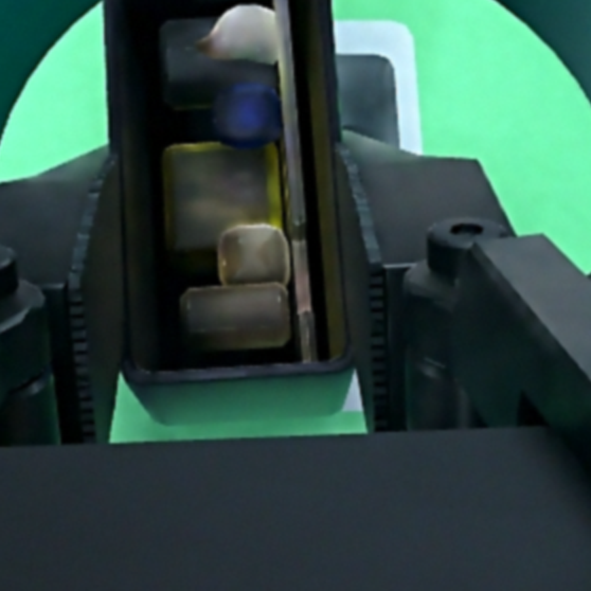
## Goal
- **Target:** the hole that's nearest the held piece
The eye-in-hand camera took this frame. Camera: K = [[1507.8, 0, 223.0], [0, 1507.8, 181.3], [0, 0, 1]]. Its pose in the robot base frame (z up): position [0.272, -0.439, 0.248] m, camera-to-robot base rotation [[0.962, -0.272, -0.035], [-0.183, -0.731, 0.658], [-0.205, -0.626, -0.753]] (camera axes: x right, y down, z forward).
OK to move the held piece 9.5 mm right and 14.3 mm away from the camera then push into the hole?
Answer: Not yet. Swing the held piece's tail end 2.4 deg right and 10.7 deg away from the camera, pivoting on its leading end. Twist it 2.5 deg clockwise, as seen from its tail end. Then make that move, and push it straight in.

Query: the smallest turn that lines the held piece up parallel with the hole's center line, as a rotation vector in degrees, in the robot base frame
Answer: [-9, 6, 3]

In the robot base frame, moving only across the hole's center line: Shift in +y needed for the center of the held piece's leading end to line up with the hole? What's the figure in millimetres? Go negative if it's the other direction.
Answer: 9.9

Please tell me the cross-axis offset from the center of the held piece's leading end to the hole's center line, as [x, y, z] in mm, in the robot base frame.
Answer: [14.0, 9.9, 0.3]

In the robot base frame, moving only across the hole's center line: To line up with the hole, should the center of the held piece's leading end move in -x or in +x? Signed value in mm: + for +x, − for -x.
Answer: 14.0
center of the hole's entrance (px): (310, 203)
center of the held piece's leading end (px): (237, 239)
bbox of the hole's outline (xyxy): [213, 53, 416, 369]
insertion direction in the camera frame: [-0.03, 0.43, 0.90]
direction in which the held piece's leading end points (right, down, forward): [0.04, 0.27, 0.96]
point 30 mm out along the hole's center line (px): (329, 107)

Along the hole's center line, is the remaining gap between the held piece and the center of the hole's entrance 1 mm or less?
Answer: no
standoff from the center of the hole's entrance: 15.4 mm
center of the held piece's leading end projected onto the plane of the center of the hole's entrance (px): (232, 281)
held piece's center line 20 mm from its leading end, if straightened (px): (243, 175)
